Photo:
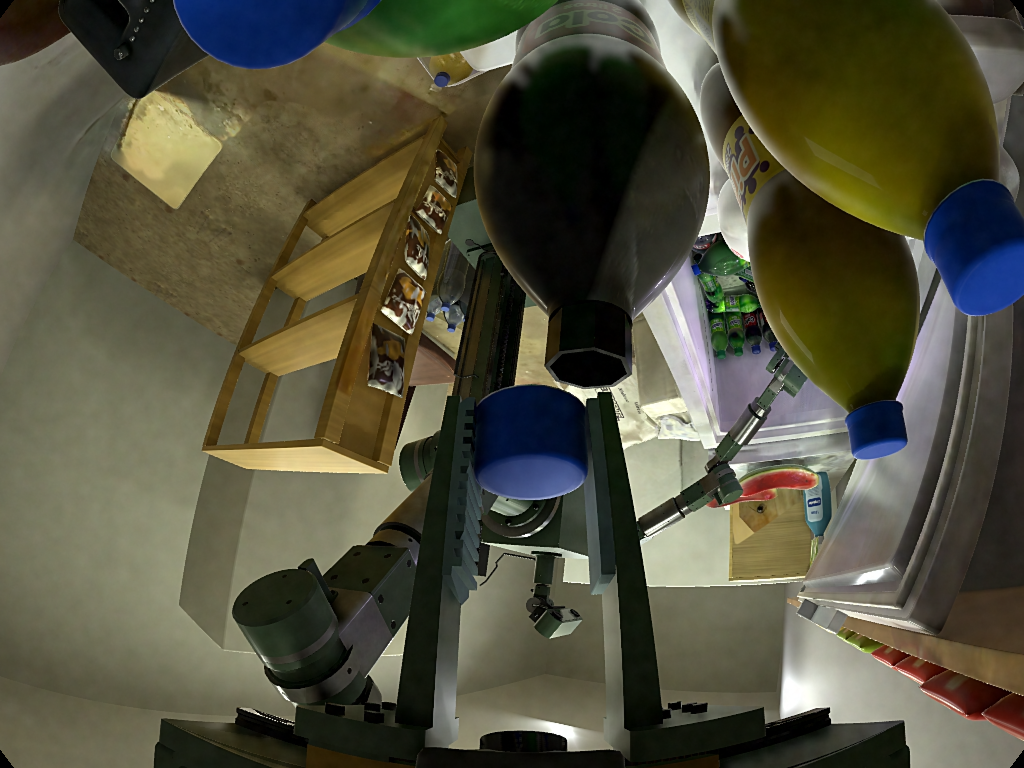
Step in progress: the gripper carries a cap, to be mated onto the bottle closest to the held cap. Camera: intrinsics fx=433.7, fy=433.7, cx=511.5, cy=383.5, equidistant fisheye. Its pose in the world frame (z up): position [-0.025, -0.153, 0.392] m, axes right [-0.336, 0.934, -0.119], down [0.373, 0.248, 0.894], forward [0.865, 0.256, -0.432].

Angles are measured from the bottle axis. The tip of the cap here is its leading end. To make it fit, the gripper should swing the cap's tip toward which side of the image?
Right
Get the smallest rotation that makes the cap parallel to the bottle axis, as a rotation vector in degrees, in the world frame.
[1, 14, 0]
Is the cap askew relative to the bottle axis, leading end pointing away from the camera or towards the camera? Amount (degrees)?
Away, 12°
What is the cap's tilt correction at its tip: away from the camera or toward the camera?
The tip needs 12° toward the camera.
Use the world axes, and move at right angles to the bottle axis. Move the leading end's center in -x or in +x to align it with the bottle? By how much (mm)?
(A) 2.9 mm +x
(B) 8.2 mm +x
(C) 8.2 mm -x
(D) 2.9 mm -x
C
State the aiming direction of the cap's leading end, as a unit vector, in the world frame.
[0.24, -0.02, -0.97]
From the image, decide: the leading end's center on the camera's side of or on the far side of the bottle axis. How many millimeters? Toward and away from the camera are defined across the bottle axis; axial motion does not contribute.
Far side, 2.3 mm
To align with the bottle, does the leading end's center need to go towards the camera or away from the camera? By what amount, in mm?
Towards, 2.3 mm
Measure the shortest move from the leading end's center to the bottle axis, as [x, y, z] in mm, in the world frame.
[-8.2, 13.1, 0.0]
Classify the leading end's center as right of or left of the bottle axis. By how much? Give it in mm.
Left, 15.3 mm
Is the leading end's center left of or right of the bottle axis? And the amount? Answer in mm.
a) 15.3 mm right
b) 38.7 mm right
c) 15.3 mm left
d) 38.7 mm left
c
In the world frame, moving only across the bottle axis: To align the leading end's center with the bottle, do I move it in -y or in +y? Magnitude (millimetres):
+y, 13.1 mm
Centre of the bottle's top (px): (588, 370)
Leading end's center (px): (530, 419)
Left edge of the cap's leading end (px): (473, 420)
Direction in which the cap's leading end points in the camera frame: [0.01, -0.79, 0.62]
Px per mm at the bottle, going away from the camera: 1.7
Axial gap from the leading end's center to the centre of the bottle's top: 15.5 mm
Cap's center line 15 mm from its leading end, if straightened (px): (524, 472)
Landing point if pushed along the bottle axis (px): (535, 370)
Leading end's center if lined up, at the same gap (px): (586, 421)
